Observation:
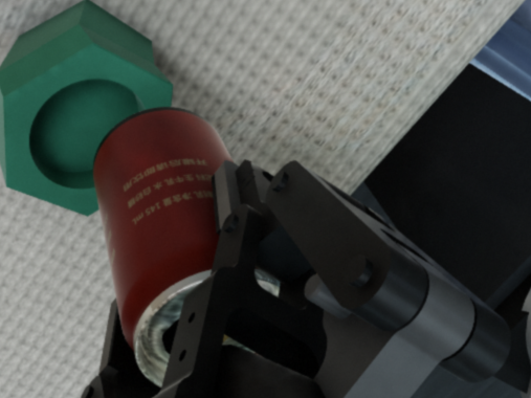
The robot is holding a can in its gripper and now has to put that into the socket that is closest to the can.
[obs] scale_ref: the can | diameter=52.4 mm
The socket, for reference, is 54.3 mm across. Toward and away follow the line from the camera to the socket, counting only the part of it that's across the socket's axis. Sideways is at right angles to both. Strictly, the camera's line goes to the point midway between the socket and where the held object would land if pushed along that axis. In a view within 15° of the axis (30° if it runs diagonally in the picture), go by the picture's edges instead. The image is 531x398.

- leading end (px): (158, 164)
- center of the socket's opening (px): (90, 136)
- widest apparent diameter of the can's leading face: 133 px
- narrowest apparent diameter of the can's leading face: 108 px
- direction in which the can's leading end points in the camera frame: [-0.17, -0.52, 0.84]
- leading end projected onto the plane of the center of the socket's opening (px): (127, 120)
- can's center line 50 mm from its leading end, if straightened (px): (211, 239)

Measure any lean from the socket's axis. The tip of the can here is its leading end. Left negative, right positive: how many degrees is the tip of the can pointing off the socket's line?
9°
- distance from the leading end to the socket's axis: 18.0 mm
